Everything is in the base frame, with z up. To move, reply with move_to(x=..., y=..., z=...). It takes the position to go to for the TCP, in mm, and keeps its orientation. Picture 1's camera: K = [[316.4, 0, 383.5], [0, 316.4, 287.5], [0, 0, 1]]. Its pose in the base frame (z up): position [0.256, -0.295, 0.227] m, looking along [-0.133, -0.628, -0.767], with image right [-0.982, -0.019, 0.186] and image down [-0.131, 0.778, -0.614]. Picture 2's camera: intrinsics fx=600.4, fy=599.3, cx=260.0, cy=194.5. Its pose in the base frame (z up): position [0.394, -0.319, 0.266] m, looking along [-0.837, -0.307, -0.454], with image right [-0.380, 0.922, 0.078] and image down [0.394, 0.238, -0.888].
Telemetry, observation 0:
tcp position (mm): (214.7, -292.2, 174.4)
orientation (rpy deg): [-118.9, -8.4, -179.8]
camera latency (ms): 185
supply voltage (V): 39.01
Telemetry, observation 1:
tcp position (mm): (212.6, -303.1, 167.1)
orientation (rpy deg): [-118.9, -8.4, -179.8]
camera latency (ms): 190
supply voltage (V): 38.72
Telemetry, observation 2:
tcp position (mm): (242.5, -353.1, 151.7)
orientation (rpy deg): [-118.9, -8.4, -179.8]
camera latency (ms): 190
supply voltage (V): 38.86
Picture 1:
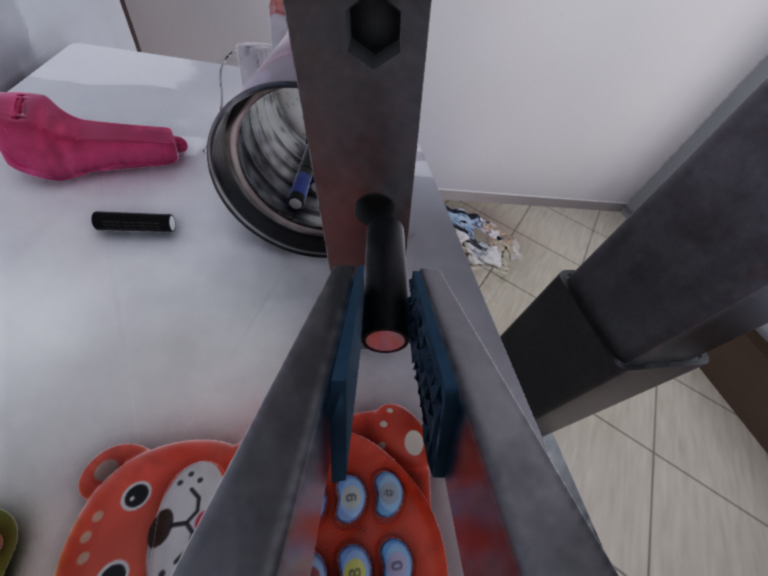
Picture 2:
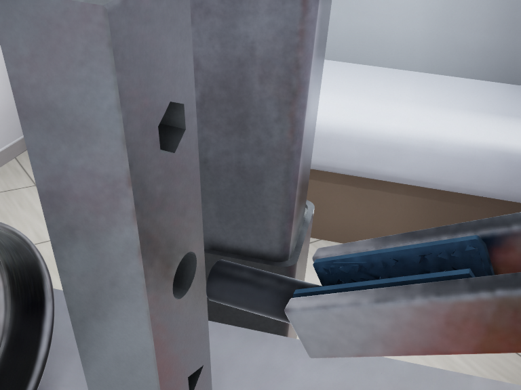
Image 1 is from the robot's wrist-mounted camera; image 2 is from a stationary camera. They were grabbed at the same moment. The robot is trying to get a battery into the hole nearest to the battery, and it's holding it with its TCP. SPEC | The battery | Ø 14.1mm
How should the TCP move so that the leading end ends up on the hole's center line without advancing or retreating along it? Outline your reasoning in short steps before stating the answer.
Now at (242.5, -353.1, 151.7)
Move by (4.6, 0.0, 1.6)
x: 242.5 + 4.6 = 247.1
y: -353.1 + 0.0 = -353.1
z: 151.7 + 1.6 = 153.3
Answer: move_to(x=247.1, y=-353.1, z=153.3)

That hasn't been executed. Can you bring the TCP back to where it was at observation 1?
move_to(x=212.6, y=-303.1, z=167.1)

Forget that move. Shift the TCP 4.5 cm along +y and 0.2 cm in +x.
move_to(x=244.5, y=-308.1, z=151.7)
